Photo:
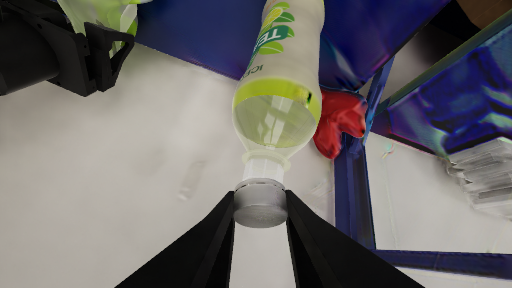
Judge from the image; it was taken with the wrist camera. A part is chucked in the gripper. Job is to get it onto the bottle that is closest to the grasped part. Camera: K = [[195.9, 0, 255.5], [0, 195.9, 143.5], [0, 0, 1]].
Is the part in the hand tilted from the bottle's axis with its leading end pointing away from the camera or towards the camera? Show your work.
If it were straight, the part would be seen about 73° from end-on
It's seen about 59° from end-on
Its back end leans 73 - 59 = 14° towards the camera, so its leading end points away from the camera
Answer: away

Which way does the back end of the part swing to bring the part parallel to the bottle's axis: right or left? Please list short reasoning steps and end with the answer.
Leading end at (260, 192)
10 mm back along its center line: (260, 208)
If it were straight, that would be at (257, 209)
The difference has a component of 2.8 px right
At about 1.76 px/mm, that's 2.8 / 1.76 = 1.6 mm
Its back end leans asin(1.6 / 10) = 9° that way, so its leading end points left
Answer: left

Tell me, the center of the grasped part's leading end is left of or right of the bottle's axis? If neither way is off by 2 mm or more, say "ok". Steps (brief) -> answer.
Leading end at (260, 192), bottle at (262, 184)
Gap along the axis ≈ 5.4 mm
Pushed straight on, it lands at (261, 183)
Its miss has a component of 0.7 px left
Scale that way ≈ 1.63 px/mm
Offset = 0.7 / 1.63 = 0.4 mm
Answer: ok
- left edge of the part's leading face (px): (234, 191)
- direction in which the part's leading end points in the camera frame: [0.00, -0.71, 0.70]
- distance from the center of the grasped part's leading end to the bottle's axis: 0.4 mm
